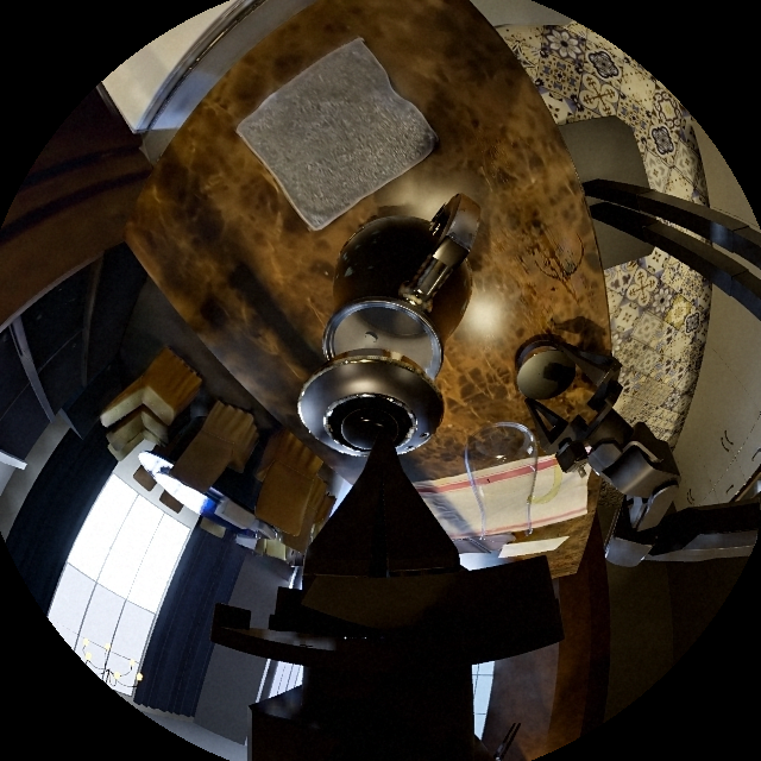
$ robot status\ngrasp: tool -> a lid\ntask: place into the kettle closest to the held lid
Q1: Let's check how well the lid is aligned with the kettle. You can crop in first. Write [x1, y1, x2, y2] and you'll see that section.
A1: [230, 210, 500, 480]
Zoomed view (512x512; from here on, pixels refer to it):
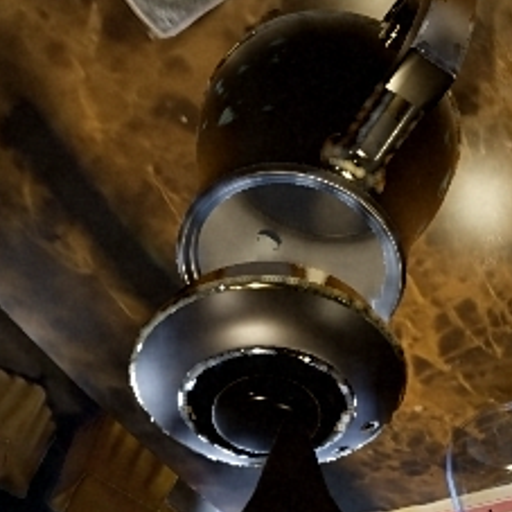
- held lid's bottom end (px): [269, 354]
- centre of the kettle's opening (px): [287, 275]
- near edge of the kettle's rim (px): [314, 181]
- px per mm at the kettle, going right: 2.6
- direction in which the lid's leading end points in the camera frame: [0.02, -0.66, 0.75]
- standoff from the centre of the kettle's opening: 52.3 mm
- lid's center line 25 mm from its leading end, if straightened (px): [251, 418]
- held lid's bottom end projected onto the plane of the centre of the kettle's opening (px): [297, 257]
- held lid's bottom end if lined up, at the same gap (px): [258, 373]

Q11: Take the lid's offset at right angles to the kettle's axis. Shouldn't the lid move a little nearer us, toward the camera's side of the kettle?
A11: No

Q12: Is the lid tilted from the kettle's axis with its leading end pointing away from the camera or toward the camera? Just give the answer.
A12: away

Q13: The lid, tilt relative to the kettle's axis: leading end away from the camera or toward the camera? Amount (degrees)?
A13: away, 2°

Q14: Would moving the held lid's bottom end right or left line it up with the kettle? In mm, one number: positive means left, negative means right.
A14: +1.7
